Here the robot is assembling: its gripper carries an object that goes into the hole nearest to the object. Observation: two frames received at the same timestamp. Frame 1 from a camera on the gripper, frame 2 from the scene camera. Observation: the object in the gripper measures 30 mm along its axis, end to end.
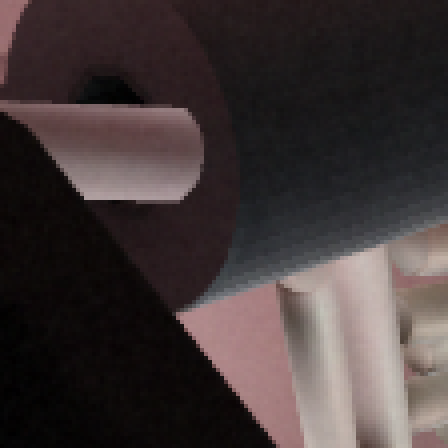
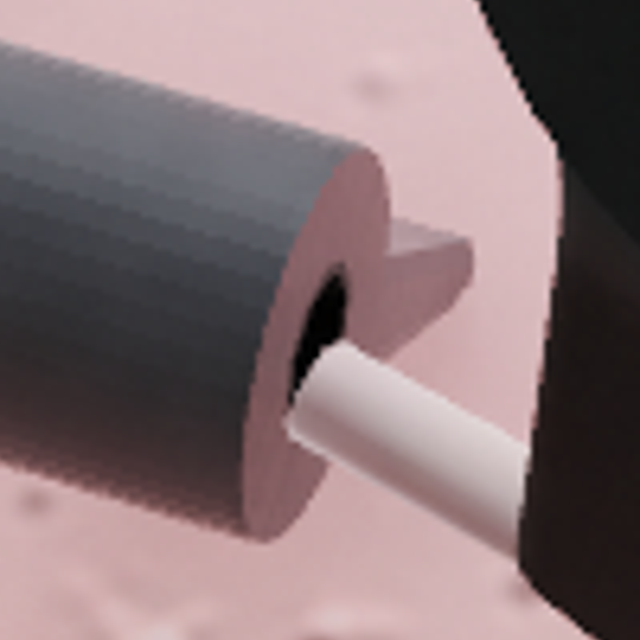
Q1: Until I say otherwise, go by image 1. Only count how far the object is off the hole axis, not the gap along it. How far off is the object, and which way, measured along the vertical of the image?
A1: 1.6 mm toward the bottom
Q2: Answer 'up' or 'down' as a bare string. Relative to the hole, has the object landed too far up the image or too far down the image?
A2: down
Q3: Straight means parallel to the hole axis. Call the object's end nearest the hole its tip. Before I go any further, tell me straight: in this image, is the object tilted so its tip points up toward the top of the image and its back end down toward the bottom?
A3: No
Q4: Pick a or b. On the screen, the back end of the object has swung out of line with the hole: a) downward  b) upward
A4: b
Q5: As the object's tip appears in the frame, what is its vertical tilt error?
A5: Tip tilted down
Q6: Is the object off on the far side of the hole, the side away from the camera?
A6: No
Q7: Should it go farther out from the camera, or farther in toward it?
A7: Farther out from the camera, 7.5 mm.
